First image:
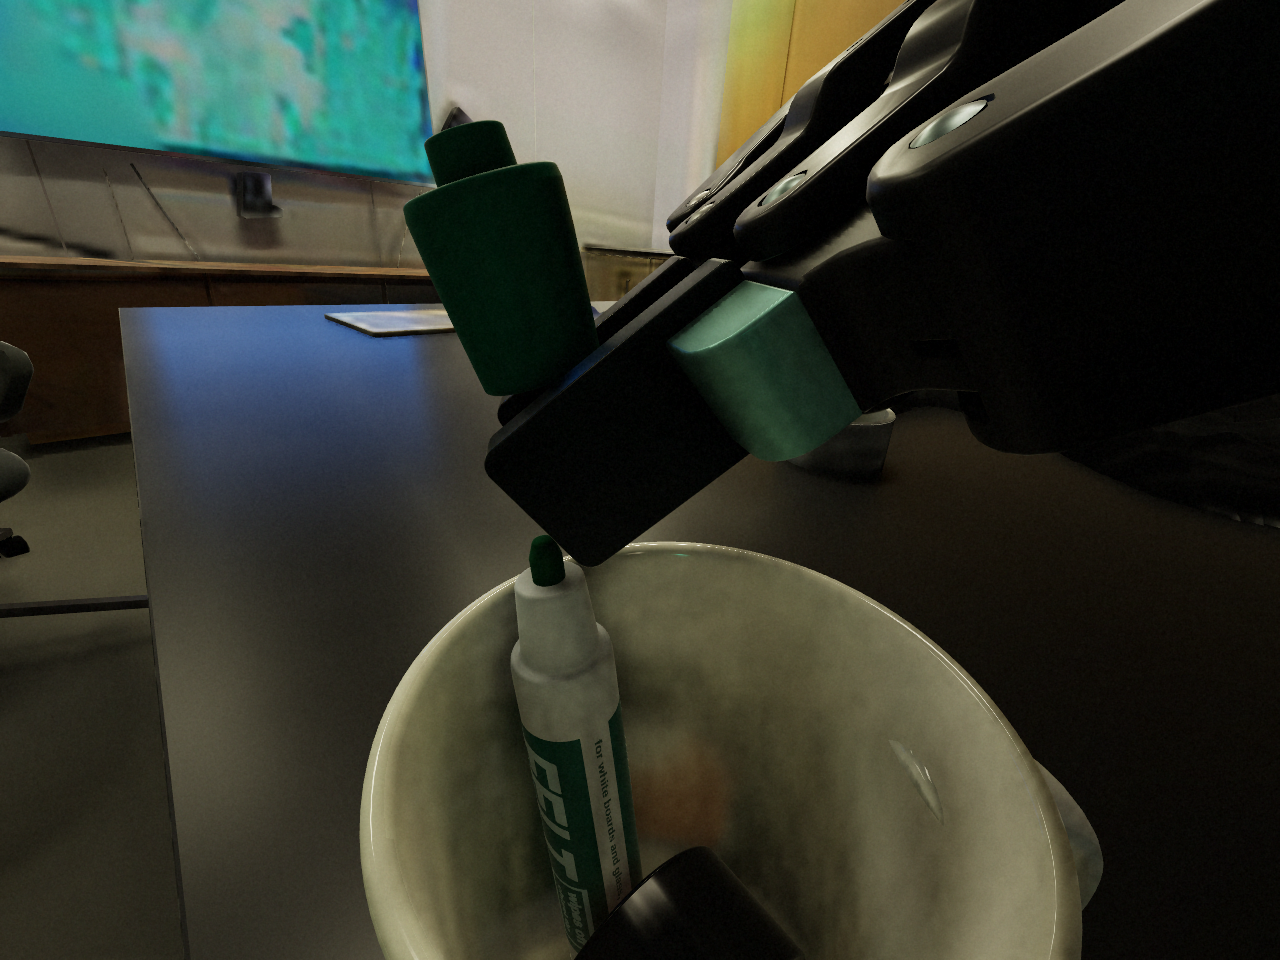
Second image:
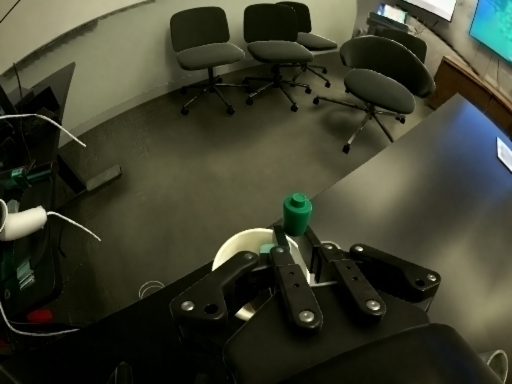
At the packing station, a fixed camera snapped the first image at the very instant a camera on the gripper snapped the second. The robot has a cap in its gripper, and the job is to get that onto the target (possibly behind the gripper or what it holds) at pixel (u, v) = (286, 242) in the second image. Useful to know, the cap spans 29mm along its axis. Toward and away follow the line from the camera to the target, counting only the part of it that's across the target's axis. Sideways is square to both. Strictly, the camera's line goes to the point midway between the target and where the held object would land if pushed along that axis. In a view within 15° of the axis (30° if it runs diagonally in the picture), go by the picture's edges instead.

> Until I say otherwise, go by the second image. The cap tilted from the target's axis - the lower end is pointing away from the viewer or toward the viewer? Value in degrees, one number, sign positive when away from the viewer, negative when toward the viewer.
-18
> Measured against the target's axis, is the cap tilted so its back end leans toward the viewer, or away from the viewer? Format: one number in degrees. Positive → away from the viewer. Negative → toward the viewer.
+18
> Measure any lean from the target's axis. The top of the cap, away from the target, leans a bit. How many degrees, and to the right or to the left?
8° to the left
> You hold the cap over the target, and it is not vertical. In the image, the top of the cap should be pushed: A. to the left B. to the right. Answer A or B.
B
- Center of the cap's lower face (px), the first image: [544, 372]
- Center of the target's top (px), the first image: [544, 538]
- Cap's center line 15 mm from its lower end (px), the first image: [502, 259]
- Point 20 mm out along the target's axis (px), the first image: [543, 413]
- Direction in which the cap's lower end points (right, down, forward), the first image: [0.27, 0.86, 0.44]
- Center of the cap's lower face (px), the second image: [293, 228]
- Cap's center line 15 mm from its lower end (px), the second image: [296, 212]
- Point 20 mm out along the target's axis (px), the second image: [290, 231]
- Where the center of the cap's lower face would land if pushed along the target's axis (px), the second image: [288, 242]
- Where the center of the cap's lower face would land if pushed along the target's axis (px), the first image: [545, 532]
